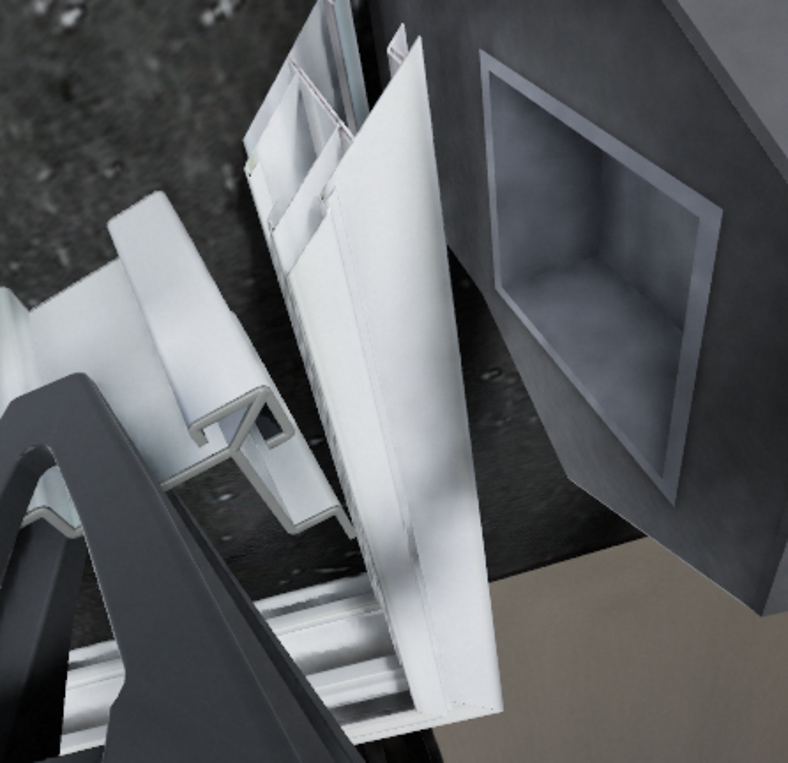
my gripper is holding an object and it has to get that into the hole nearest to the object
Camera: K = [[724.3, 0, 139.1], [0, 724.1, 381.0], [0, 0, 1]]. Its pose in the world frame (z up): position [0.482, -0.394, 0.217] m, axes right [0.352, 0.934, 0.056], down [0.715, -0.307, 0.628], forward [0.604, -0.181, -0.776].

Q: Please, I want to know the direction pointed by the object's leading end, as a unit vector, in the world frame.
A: [-0.15, 0.98, -0.12]

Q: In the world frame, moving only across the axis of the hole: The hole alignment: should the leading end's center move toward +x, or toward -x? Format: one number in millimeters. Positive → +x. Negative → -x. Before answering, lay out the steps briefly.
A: Move toward the bottom of the picture ≈ 1.3 mm, along [0.78, 0.00, 0.63]
Move away from the viewer ≈ 2.9 mm, along [0.63, 0.00, -0.78]
x: 1.3 × 0.78 + 2.9 × 0.63 = 2.8 mm
=> 2.8

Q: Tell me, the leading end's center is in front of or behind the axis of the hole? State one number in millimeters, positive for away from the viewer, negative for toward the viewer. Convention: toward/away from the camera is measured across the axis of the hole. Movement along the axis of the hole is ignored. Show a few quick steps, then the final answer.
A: Leading end at (257, 356), hole at (570, 262)
Gap along the axis ≈ 57.0 mm
Pushed straight in, it lands at (574, 253)
Its miss has a component of 7.1 px toward the viewer
Scale that way ≈ 2.46 px/mm
Offset = 7.1 / 2.46 = 2.9 mm
=> -2.9

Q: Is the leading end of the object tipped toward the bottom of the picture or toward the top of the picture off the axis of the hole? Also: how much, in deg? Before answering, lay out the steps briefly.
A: Leading end at (257, 356)
30 mm back along its center line: (120, 432)
If it were straight, that would be at (108, 404)
The difference has a component of 29.8 px toward the bottom of the picture
At about 5.14 px/mm, that's 29.8 / 5.14 = 5.8 mm
Its back end leans asin(5.8 / 30) = 11° that way, so its leading end points toward the top of the picture
=> up, 11°

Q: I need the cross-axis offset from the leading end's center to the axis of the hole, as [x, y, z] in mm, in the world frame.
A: [2.8, 0.0, -1.4]

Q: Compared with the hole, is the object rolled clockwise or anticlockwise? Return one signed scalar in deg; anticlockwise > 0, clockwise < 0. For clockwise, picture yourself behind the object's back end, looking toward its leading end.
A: -7

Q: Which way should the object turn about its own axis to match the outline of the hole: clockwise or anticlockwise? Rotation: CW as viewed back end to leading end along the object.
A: anticlockwise
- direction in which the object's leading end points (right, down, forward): [0.86, -0.49, -0.17]
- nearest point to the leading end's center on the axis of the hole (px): (259, 363)
